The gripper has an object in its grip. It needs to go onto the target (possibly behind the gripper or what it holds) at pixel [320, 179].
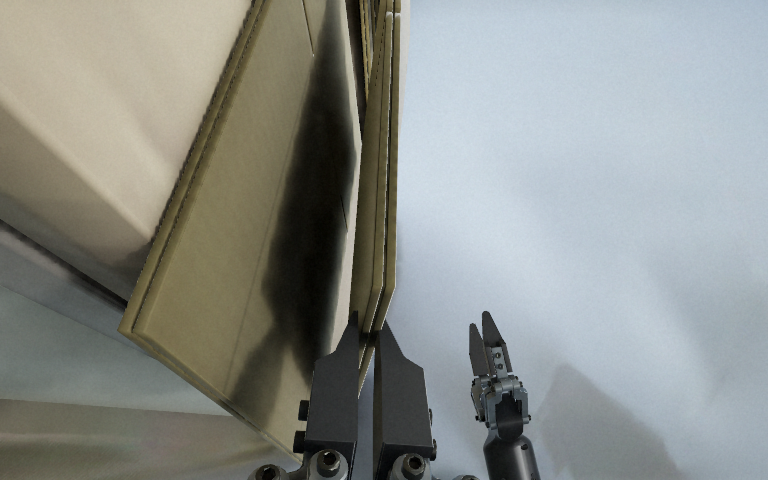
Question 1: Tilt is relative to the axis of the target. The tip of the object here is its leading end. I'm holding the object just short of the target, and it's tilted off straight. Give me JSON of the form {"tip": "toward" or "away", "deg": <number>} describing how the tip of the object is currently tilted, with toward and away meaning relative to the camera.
{"tip": "toward", "deg": 9}

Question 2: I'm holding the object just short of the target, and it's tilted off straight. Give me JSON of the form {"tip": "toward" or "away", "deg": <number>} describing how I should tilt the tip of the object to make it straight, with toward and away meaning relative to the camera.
{"tip": "away", "deg": 9}

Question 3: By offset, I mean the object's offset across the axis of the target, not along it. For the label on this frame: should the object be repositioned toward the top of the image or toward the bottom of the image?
Top

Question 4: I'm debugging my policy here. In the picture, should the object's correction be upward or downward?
Upward

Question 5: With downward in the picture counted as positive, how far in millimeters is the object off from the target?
+3.0 mm

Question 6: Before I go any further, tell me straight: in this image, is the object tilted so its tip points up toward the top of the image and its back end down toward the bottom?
Yes

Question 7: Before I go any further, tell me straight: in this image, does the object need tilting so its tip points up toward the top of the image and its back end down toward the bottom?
No

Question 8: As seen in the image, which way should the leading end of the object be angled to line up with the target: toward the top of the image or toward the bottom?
bottom
